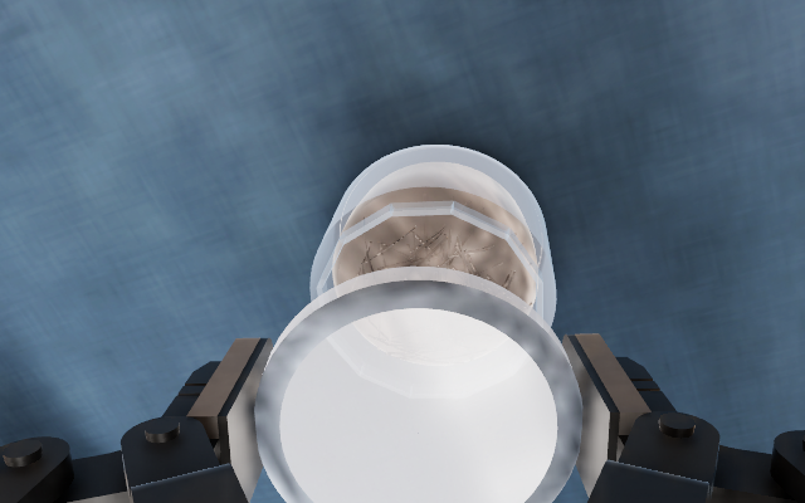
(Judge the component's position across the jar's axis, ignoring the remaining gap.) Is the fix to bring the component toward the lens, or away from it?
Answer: Away from the lens, 0.8 mm.
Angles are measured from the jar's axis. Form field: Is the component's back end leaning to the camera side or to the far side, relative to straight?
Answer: The back end leans 8.3° to the camera side.
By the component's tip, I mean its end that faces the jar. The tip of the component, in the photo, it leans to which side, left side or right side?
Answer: left
